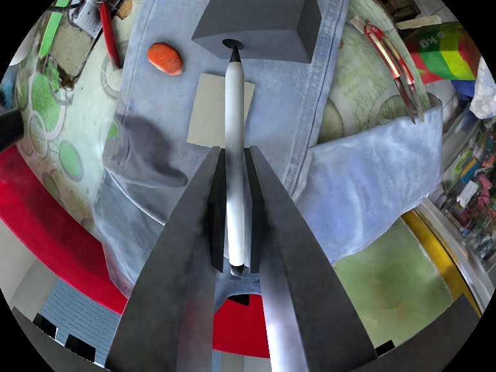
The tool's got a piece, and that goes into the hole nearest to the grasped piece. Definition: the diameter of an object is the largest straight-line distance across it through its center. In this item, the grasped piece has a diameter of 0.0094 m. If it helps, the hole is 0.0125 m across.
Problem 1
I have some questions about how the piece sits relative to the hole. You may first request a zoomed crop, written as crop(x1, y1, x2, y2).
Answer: crop(190, 10, 290, 110)
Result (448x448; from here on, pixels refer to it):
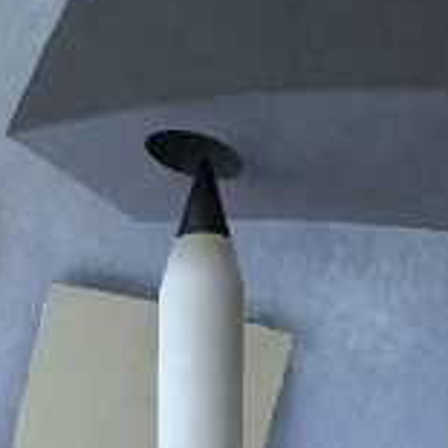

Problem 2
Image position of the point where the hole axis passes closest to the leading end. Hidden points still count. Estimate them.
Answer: (190, 166)

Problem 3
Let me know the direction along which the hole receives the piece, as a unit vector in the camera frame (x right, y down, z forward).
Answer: [0.28, -0.93, -0.24]

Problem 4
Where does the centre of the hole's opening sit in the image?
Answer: (194, 156)

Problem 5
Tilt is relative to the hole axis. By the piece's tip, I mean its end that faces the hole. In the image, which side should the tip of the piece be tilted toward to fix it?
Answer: Right

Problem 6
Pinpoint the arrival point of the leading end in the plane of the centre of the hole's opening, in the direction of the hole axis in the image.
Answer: (209, 145)

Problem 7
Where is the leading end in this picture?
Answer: (205, 155)

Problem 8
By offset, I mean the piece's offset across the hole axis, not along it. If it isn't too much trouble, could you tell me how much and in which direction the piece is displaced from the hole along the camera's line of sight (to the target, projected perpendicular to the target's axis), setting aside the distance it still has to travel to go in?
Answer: 4.1 mm toward the camera
